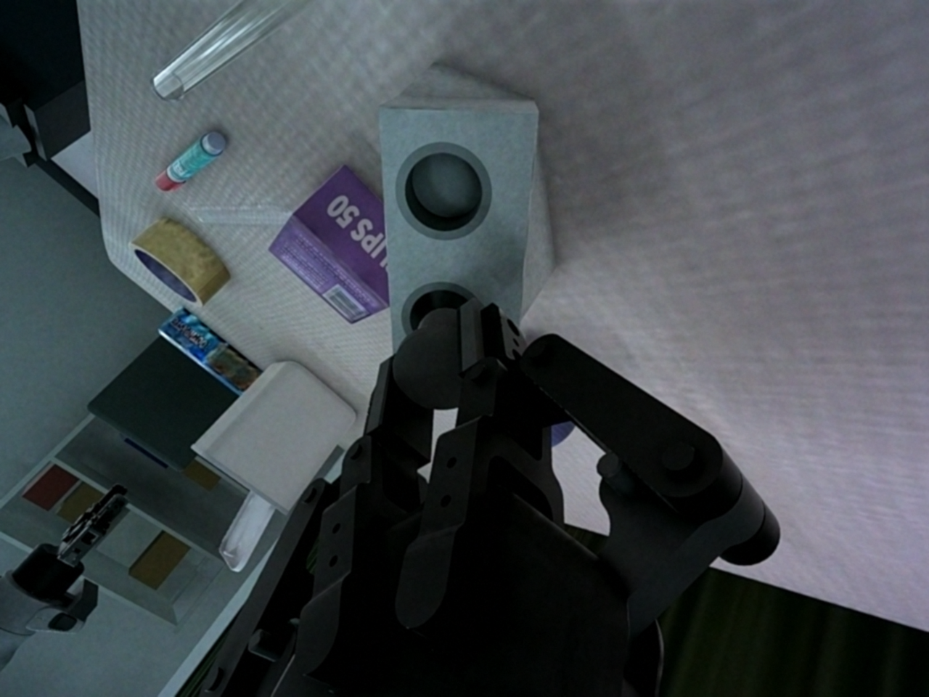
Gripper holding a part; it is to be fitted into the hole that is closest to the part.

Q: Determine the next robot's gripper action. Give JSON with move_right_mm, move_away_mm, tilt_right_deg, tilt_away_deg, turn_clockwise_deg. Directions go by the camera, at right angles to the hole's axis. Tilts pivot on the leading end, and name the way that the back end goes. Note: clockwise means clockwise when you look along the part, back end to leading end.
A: {"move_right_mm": -2.4, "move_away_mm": -0.1, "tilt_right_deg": 0, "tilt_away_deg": 0, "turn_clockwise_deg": 0}
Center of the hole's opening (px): [443, 320]
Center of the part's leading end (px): [447, 332]
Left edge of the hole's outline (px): [409, 313]
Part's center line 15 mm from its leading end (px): [443, 353]
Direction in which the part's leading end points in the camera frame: [0.07, -0.51, 0.86]
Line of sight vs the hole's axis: 28.8°
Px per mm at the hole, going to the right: 2.6
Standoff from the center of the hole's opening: 8.1 mm
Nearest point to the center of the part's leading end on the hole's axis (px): [441, 331]
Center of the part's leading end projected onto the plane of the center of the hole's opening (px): [449, 322]
